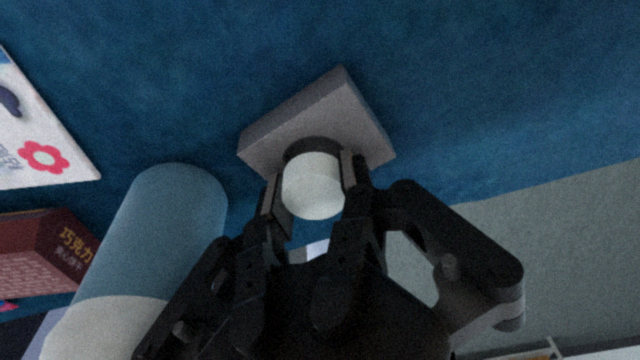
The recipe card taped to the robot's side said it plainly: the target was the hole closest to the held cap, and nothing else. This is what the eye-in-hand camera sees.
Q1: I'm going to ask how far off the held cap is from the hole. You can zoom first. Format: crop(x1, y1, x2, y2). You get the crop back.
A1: crop(260, 90, 400, 230)
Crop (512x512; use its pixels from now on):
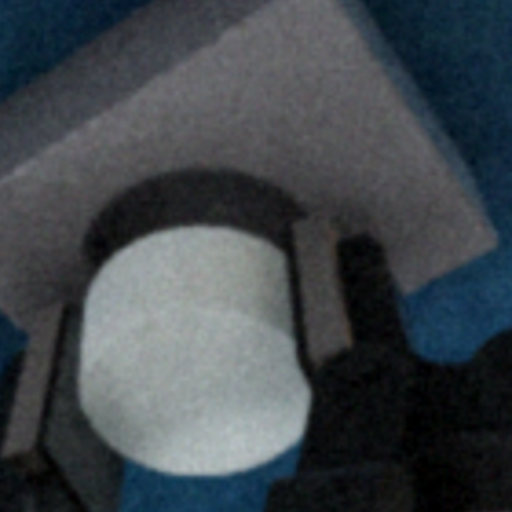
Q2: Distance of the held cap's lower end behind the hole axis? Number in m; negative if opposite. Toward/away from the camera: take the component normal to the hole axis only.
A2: +0.0020
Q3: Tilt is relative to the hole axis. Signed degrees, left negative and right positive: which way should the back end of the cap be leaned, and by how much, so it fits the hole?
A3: +3°
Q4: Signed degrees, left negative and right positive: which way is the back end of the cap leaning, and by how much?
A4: -3°
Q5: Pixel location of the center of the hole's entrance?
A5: (199, 265)
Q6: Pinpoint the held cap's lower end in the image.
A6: (199, 318)
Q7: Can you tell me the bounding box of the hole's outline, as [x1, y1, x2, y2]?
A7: [80, 166, 317, 350]
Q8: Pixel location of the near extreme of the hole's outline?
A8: (190, 167)
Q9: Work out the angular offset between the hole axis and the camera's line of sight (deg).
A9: 40
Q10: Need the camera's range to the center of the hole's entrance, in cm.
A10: 18.3 cm
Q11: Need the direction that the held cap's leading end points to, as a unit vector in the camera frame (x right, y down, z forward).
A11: [-0.03, -0.66, 0.75]
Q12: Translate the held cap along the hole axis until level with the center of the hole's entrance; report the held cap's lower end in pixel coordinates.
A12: (195, 274)
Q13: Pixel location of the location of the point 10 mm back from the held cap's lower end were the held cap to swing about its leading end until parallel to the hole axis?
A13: (204, 363)
